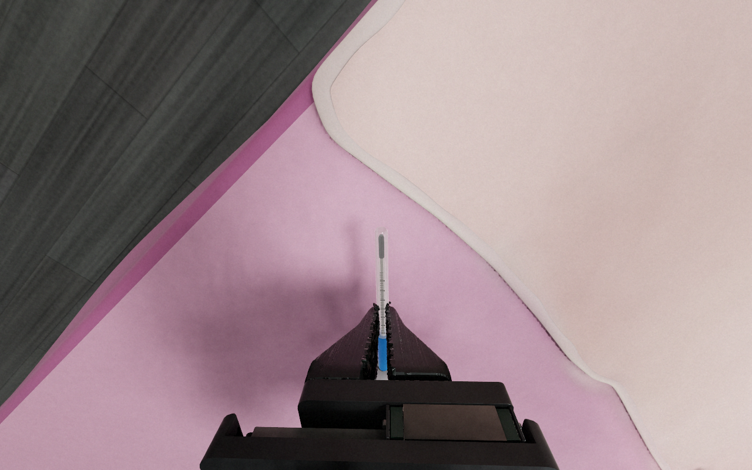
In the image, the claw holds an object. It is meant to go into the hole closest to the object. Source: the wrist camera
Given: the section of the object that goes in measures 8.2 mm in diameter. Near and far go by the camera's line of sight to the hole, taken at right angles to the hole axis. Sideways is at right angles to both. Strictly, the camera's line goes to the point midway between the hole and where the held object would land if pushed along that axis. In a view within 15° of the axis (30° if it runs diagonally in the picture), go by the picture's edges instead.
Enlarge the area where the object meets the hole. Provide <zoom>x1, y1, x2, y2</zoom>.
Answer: <zoom>340, 310, 440, 410</zoom>
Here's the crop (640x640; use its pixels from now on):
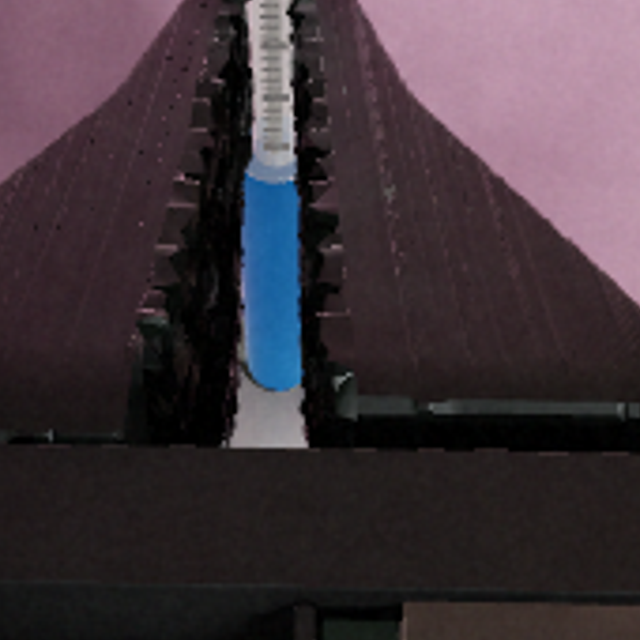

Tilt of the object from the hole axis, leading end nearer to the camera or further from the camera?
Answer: nearer

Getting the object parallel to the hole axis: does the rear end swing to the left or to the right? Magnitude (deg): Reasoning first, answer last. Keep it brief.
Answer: Leading end at (279, 362)
50 mm back along its center line: (274, 94)
If it were straight, that would be at (373, 169)
The difference has a component of 123.0 px to the left
At about 10.05 px/mm, that's 123.0 / 10.05 = 12.2 mm
Its rear end leans asin(12.2 / 50) = 14° that way, so its leading end points to the right
Answer: 14 degrees right

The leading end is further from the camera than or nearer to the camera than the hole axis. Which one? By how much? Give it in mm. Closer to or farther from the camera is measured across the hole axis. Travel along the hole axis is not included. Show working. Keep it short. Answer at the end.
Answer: Leading end at (279, 362), hole at (275, 352)
Gap along the axis ≈ 1.2 mm
Pushed straight in, it lands at (278, 365)
Its miss has a component of 10.7 px nearer to the camera
Scale that way ≈ 8.25 px/mm
Offset = 10.7 / 8.25 = 1.3 mm
Answer: 1.3 mm nearer

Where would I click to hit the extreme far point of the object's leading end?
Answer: (293, 334)

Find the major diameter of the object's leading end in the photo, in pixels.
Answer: 66

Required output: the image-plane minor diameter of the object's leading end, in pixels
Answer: 62

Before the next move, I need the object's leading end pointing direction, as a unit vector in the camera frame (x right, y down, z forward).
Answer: [0.03, 0.82, 0.58]

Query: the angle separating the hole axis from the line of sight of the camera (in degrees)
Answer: 24

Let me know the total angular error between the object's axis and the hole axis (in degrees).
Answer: 15
